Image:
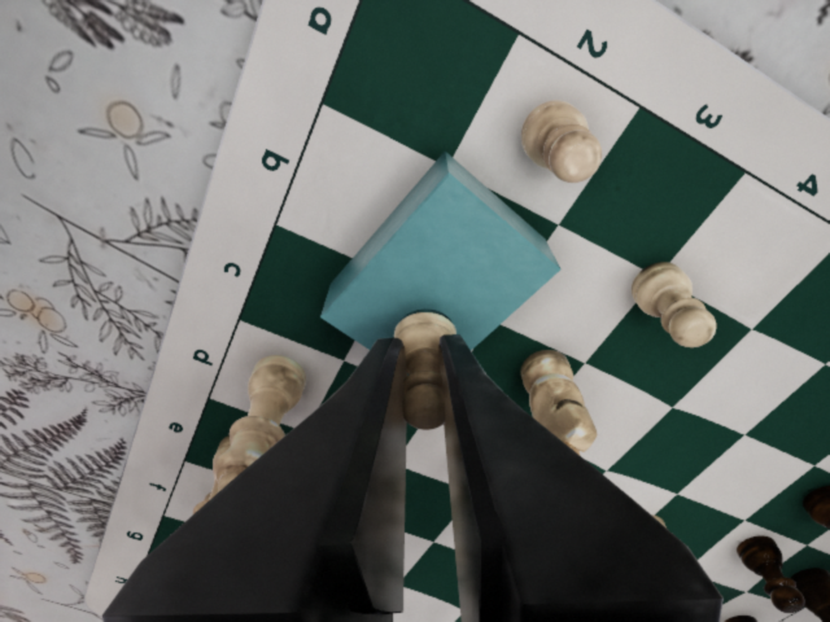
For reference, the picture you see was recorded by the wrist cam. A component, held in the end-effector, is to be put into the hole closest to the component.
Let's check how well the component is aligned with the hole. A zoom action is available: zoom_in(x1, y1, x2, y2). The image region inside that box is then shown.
zoom_in(300, 250, 520, 470)
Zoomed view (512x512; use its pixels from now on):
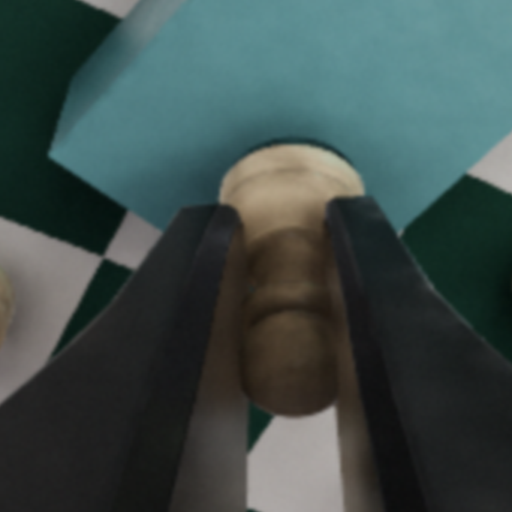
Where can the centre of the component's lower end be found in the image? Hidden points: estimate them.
(292, 197)
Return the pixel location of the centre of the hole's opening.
(292, 196)
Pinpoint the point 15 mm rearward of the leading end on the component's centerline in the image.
(293, 297)
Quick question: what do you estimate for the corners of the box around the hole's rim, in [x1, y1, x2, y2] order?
[222, 136, 362, 253]
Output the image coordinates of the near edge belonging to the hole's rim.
(291, 136)
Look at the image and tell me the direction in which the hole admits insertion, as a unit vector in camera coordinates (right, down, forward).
[0.01, -0.52, 0.85]
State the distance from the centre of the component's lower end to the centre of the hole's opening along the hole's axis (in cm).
1.0
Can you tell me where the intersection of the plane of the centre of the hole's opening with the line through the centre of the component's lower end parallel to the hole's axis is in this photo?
(291, 151)
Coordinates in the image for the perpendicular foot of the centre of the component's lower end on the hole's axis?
(293, 243)
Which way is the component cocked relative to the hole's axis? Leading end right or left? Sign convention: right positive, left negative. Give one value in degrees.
0
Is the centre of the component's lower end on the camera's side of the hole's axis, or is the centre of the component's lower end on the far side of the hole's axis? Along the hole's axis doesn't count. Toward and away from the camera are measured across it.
Camera's side
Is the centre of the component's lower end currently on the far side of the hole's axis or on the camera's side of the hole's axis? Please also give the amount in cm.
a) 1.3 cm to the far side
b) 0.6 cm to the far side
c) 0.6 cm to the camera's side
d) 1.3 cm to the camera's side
c
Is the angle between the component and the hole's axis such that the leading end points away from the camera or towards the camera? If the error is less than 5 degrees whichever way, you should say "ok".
Towards
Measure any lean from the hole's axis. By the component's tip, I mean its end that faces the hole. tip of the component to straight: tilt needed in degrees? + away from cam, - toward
+10°
